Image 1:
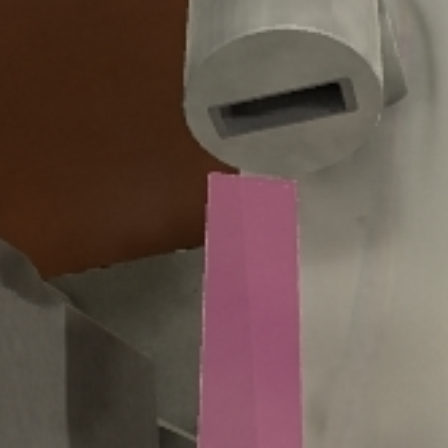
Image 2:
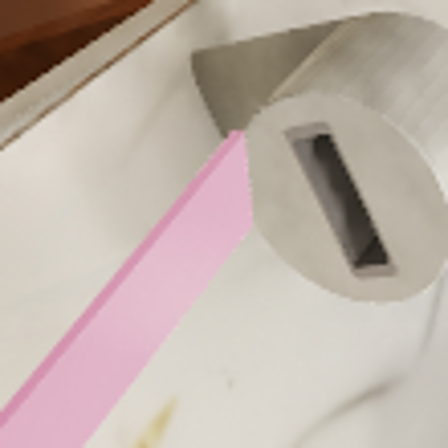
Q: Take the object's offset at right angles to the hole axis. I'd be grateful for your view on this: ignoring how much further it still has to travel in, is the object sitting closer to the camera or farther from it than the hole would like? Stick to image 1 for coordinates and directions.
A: farther
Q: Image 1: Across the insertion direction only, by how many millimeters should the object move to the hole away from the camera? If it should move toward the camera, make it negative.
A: -15.0 mm
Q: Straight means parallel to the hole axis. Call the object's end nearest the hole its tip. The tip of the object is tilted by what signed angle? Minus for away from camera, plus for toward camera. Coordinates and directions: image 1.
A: -4°
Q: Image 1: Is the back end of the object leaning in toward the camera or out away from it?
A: toward
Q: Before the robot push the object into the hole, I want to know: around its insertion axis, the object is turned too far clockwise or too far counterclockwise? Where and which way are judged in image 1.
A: Too far clockwise
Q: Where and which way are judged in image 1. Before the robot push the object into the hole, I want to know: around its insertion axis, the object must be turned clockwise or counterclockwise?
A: Counterclockwise
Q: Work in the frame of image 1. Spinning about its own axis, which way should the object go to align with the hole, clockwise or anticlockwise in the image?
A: It should go anticlockwise.
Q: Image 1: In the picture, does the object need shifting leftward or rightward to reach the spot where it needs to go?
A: It needs shifting rightward.
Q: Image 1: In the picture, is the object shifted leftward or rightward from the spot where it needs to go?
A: It's shifted leftward.
